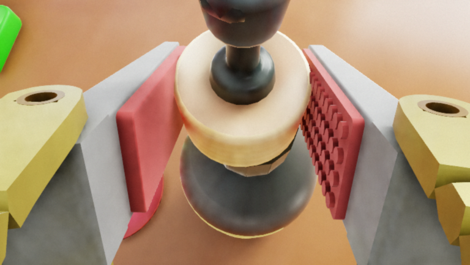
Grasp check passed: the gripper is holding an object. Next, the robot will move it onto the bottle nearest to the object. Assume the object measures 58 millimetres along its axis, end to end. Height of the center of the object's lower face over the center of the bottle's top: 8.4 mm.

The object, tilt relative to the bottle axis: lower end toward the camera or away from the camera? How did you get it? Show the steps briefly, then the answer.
Lower end at (241, 113)
30 mm back along its center line: (242, 57)
If it were straight, that would be at (242, 66)
The difference has a component of 9.6 px away from the camera
At about 3.69 px/mm, that's 9.6 / 3.69 = 2.6 mm
Its tail end leans asin(2.6 / 30) = 5° that way, so its lower end points toward the camera
Answer: toward
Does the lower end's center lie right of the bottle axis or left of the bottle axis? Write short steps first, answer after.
Lower end at (241, 113), bottle at (252, 122)
Gap along the axis ≈ 8.4 mm
Pushed straight on, it lands at (241, 122)
Its miss has a component of 11.5 px left
Scale that way ≈ 2.85 px/mm
Offset = 11.5 / 2.85 = 4.0 mm
Answer: left
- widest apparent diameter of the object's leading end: 114 px
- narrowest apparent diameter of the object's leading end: 102 px
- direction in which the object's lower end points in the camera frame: [0.01, 0.39, 0.92]
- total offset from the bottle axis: 4.0 mm
